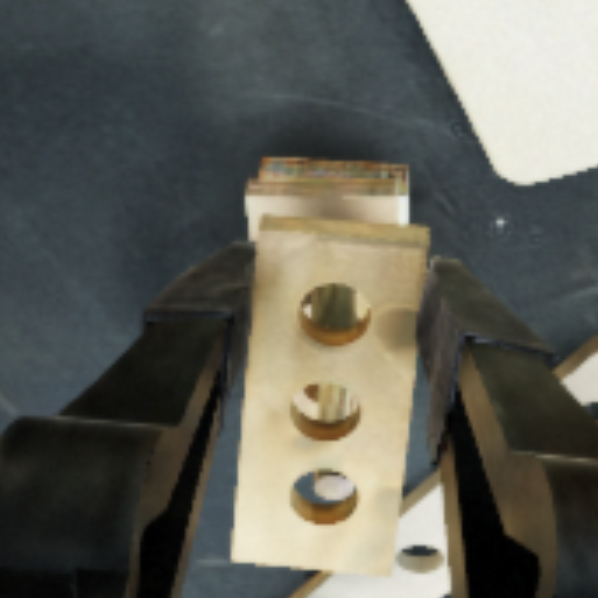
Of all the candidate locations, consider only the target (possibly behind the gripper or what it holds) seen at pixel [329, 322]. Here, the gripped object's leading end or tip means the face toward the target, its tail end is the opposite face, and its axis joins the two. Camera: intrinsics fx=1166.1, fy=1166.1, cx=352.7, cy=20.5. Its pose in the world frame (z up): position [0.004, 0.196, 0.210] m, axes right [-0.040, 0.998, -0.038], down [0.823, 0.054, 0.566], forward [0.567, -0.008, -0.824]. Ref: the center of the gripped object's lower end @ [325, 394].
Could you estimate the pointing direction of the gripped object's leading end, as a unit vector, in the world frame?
[0.25, -0.01, -0.97]

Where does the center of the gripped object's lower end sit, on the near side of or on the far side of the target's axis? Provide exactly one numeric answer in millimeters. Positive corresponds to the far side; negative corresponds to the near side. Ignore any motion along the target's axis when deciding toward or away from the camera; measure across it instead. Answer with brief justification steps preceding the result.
Leading end at [325, 394], target at [329, 322]
Gap along the axis ≈ 28.7 mm
Pushed straight on, it lands at [333, 274]
Its miss has a component of 47.9 px to the near side
Scale that way ≈ 3.39 px/mm
Offset = 47.9 / 3.39 = 14.1 mm
=> -14.1

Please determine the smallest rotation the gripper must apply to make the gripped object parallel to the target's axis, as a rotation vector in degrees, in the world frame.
[0, 15, 0]

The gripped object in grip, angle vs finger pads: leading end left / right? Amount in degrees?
Unclear from this view: probably between 6° left and 21° right. A closer look or another angle would help.

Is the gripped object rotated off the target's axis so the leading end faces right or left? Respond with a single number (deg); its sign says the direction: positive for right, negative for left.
0

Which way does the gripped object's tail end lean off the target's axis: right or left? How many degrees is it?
0°

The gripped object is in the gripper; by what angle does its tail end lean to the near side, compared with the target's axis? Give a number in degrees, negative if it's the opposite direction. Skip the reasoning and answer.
15

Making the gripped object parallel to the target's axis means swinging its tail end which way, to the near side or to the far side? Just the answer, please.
Far side

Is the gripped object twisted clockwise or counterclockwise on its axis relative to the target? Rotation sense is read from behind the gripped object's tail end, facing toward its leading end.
Clockwise

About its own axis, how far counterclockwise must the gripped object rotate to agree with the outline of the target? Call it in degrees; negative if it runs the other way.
6

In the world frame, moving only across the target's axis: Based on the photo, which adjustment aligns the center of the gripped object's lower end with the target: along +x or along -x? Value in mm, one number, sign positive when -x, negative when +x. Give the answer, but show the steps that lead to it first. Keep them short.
Move right ≈ -0.2 mm, along [0.02, 1.00, 0.00]
Move to the far side ≈ 14.1 mm, along [1.00, -0.02, 0.00]
x: -0.2 × 0.02 + 14.1 × 1.0 = 14.1 mm
=> -14.1
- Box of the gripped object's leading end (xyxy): [234, 212, 428, 555]
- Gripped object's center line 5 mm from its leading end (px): [324, 412]
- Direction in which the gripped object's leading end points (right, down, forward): [0.02, -0.34, 0.94]
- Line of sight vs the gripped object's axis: 38°
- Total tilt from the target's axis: 15°
